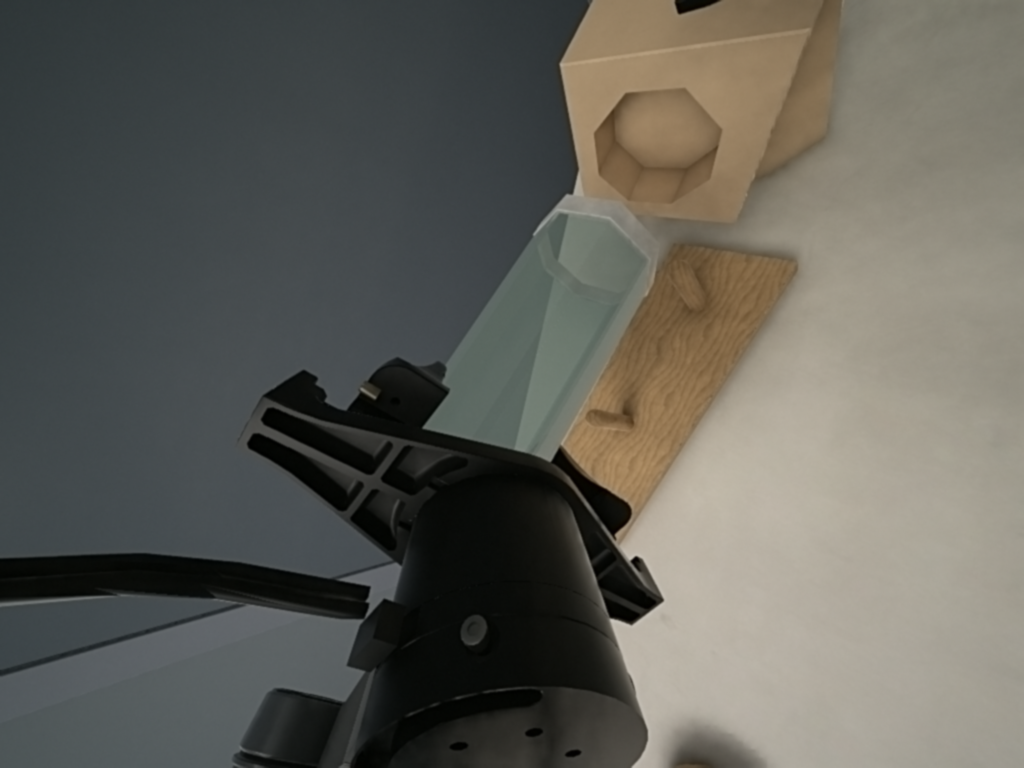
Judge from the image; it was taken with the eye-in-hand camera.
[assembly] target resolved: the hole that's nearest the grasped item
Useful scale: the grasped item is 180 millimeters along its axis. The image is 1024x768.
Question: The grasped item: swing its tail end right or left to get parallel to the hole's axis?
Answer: right

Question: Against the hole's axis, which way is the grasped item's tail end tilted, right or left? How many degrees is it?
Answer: 6° left

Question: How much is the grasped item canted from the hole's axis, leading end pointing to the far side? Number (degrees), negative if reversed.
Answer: 5

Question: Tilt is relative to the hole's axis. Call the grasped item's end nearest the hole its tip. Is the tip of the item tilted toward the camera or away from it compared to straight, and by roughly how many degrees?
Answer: Away from the camera, 5°

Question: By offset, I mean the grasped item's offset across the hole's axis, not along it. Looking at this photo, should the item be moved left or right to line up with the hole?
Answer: It should be moved right.

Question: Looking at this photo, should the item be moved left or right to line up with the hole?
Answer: It should be moved right.

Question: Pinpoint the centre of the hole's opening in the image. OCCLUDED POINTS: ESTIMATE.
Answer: (651, 155)

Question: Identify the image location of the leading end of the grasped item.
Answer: (597, 251)

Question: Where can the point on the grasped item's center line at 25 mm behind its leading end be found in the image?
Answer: (578, 280)

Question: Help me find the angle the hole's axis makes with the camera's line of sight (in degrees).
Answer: 43

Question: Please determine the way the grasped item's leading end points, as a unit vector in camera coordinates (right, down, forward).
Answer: [0.52, -0.83, 0.18]

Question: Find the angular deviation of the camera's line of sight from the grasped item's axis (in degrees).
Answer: 52

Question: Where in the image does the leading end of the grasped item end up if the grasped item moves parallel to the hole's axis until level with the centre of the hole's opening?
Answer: (643, 152)
